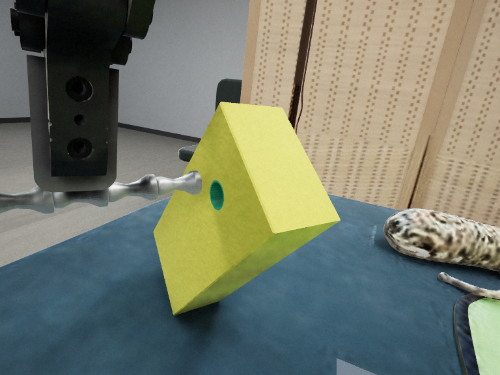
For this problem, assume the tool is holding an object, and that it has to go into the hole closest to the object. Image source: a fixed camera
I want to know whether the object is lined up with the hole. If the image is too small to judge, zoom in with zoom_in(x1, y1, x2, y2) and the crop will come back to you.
zoom_in(100, 110, 250, 260)
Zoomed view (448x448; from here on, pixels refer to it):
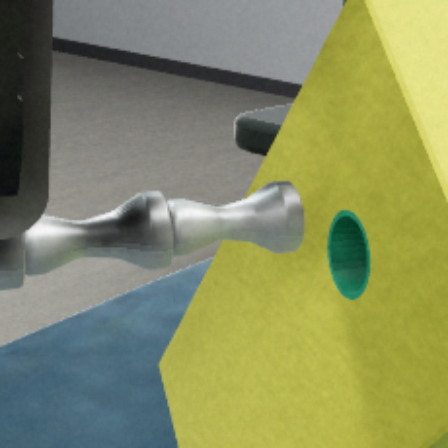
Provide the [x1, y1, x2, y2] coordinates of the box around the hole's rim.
[330, 215, 367, 293]
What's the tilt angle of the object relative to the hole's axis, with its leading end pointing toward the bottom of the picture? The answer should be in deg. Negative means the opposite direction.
-1
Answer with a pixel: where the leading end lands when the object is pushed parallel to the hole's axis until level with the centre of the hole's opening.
(335, 213)
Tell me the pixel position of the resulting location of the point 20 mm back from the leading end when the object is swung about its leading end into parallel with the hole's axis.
(142, 226)
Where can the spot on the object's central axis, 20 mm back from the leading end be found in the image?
(142, 230)
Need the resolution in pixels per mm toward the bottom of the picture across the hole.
7.2
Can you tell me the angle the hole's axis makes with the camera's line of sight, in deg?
62°
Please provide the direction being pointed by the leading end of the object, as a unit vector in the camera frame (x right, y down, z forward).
[0.83, -0.10, 0.55]
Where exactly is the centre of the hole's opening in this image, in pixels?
(348, 254)
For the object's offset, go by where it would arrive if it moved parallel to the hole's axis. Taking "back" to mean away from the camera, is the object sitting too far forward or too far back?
too far back
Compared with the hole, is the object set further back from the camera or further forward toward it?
Further back
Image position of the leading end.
(291, 216)
